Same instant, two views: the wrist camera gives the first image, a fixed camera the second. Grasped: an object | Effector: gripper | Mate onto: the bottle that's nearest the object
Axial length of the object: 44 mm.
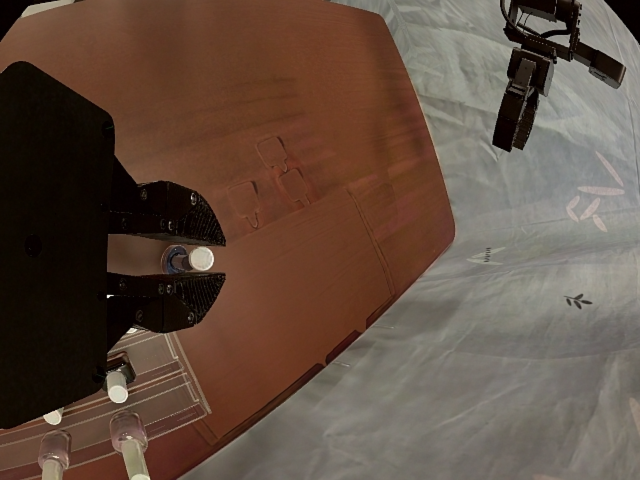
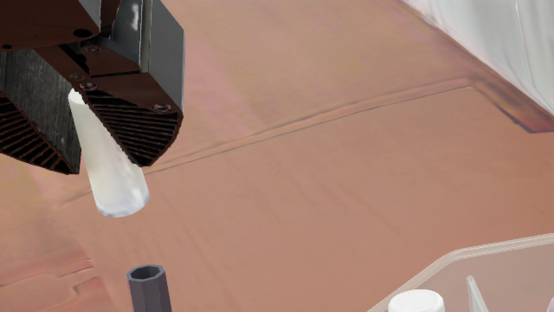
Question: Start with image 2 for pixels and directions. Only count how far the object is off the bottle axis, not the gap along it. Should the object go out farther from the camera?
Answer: No
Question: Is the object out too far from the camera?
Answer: Yes
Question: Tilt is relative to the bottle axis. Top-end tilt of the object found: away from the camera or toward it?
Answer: The top end is tilted 14° toward the camera.
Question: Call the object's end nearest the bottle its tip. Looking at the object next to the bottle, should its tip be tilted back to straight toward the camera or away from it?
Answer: Its tip should be tilted back toward the camera.
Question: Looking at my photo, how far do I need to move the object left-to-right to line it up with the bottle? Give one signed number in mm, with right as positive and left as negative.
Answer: +3 mm
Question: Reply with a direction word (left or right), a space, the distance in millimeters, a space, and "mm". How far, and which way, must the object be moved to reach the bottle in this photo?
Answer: right 3 mm
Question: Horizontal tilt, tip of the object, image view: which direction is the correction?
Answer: Left
